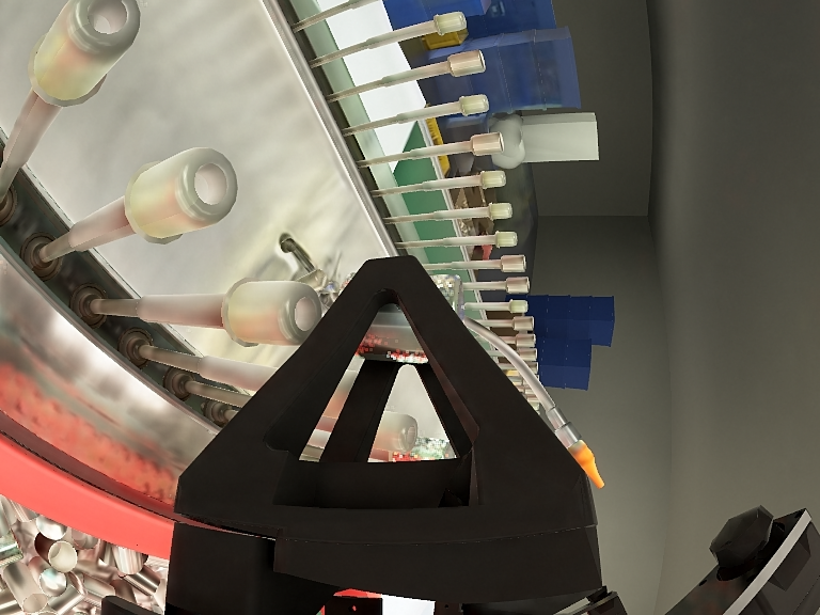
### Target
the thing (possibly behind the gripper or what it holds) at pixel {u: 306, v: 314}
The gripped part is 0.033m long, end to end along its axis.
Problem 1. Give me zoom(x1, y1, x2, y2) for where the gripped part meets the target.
zoom(200, 210, 520, 530)
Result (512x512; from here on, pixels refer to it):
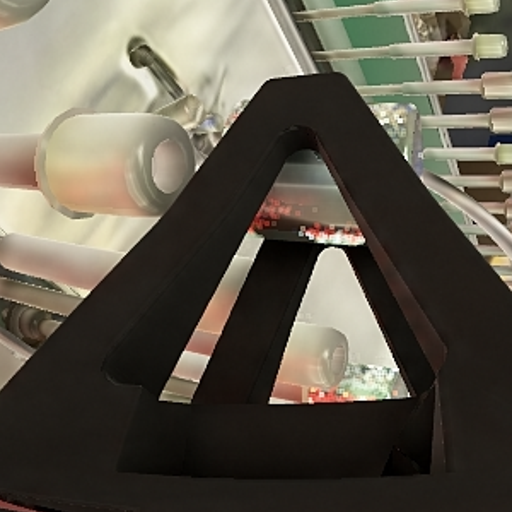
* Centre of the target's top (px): (171, 166)
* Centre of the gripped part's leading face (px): (244, 168)
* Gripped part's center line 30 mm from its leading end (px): (404, 175)
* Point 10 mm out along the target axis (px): (212, 168)
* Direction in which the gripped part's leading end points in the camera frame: [-0.98, -0.04, 0.20]
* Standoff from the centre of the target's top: 13.3 mm
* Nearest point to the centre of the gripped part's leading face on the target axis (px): (227, 169)
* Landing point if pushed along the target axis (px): (189, 165)

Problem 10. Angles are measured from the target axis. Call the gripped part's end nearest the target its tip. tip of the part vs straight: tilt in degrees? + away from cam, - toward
-13°

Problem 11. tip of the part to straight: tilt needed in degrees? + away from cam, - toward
+13°

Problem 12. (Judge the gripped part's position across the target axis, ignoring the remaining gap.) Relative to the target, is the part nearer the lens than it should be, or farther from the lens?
Farther
